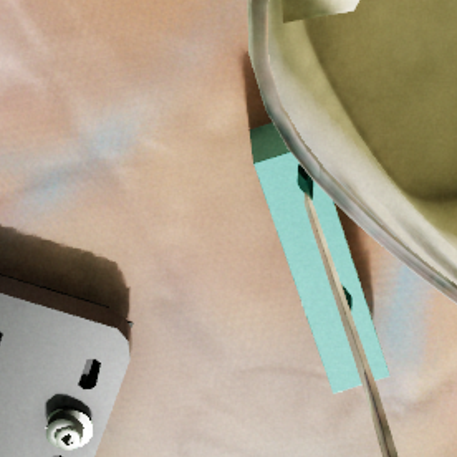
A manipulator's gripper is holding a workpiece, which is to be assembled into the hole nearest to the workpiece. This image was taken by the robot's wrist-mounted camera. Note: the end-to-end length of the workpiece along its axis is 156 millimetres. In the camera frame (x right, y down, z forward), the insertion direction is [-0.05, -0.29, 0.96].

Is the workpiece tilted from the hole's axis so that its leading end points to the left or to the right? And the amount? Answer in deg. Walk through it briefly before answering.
Leading end at [308, 202]
50 mm back along its center line: [332, 287]
If it were straight, that would be at [330, 292]
The difference has a component of 3.5 px to the right
At about 5.0 px/mm, that's 3.5 / 5.0 = 0.7 mm
Its rear end leans asin(0.7 / 50) = 1° that way, so its leading end points to the left
Answer: 1° left

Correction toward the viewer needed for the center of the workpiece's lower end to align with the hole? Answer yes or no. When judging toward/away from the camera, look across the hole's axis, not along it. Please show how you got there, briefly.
Leading end at [308, 202], hole at [305, 182]
Gap along the axis ≈ 27.1 mm
Pushed straight in, it lands at [299, 166]
Its miss has a component of 17.0 px toward the viewer
Scale that way ≈ 3.45 px/mm
Offset = 17.0 / 3.45 = 4.9 mm
Answer: No

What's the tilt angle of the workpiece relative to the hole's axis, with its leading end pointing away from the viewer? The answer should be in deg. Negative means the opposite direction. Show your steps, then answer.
Leading end at [308, 202]
50 mm back along its center line: [332, 287]
If it were straight, that would be at [330, 292]
The difference has a component of 4.9 px toward the viewer
At about 4.53 px/mm, that's 4.9 / 4.53 = 1.1 mm
Its rear end leans asin(1.1 / 50) = 1° that way, so its leading end points away from the viewer
Answer: +1

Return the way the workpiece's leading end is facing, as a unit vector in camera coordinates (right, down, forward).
[-0.06, -0.26, 0.96]

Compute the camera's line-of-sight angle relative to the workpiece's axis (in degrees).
21

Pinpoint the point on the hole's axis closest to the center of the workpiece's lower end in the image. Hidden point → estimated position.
[314, 219]
